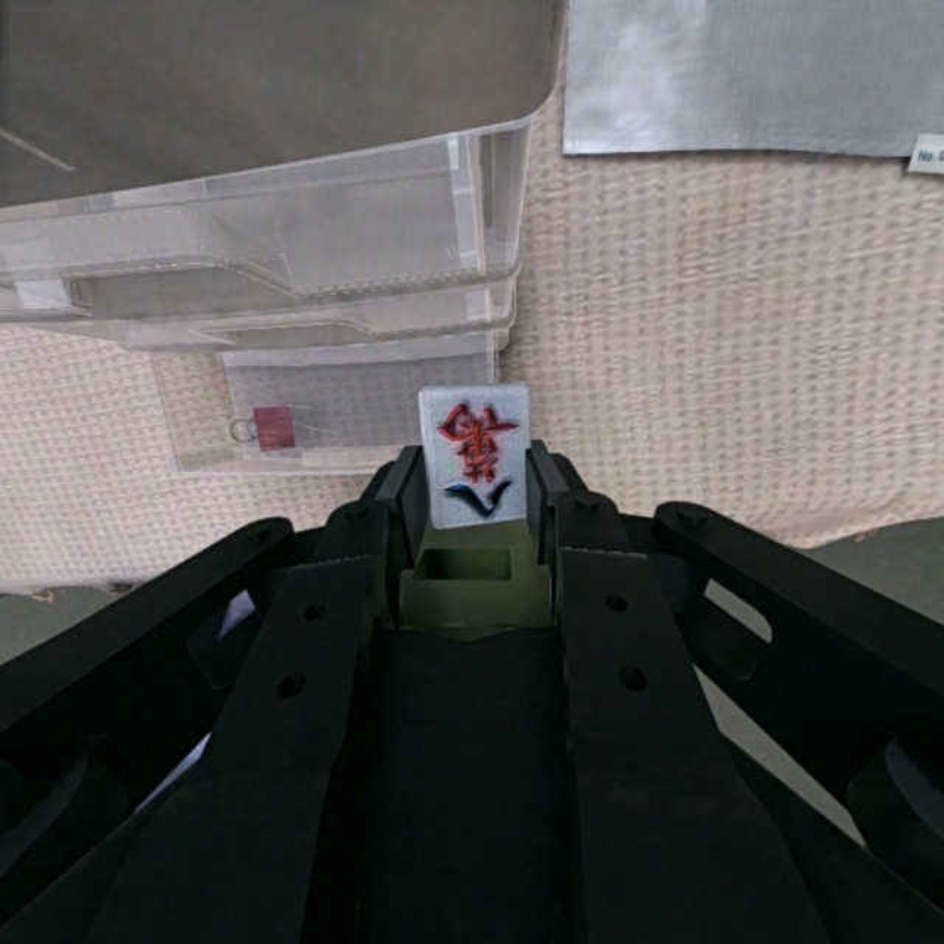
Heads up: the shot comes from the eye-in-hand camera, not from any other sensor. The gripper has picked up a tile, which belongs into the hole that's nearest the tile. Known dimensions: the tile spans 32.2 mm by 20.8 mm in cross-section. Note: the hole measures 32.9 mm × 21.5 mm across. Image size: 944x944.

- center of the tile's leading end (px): [477, 514]
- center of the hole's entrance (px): [464, 563]
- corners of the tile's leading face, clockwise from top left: [428, 511], [512, 501], [533, 518], [433, 531]
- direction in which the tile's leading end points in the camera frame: [0.05, 0.98, 0.20]
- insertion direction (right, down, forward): [0.04, 0.97, 0.22]
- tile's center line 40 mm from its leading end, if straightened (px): [472, 394]
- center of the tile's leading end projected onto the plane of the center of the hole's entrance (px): [479, 562]
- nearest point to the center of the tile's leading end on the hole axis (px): [461, 515]
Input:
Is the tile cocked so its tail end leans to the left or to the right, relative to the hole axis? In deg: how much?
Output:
left, 1°
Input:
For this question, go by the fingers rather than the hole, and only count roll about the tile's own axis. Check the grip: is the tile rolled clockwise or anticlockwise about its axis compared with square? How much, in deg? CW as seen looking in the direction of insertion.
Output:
anticlockwise, 14°
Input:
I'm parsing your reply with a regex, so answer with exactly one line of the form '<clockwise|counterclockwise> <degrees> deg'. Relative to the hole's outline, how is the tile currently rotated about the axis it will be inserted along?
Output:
counterclockwise 17 deg
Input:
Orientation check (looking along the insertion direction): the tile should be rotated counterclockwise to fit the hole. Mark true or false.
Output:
False
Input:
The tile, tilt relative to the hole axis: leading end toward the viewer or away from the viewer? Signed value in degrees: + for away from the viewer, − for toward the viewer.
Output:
-1
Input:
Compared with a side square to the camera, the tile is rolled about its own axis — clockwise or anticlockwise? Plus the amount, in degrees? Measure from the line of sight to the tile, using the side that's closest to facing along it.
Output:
anticlockwise, 12°
